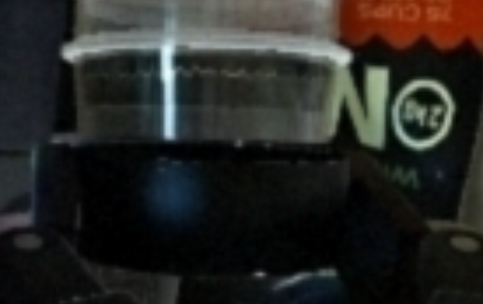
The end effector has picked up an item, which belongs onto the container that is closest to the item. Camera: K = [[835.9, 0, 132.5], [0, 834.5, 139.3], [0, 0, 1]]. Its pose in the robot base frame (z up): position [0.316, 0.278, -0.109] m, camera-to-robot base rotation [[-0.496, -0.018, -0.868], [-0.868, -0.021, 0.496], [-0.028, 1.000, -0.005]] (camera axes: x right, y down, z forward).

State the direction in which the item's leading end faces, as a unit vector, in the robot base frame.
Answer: [0.05, -0.03, -1.00]
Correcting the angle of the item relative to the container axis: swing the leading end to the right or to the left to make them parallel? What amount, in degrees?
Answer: 0°
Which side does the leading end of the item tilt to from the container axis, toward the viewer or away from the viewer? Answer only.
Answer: Toward
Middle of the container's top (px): [202, 140]
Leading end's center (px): [205, 151]
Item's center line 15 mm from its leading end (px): [202, 227]
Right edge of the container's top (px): [329, 143]
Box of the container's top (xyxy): [77, 136, 329, 143]
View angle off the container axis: 90°
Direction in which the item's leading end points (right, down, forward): [0.03, -1.00, -0.05]
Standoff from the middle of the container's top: 2.3 mm
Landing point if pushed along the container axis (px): [205, 140]
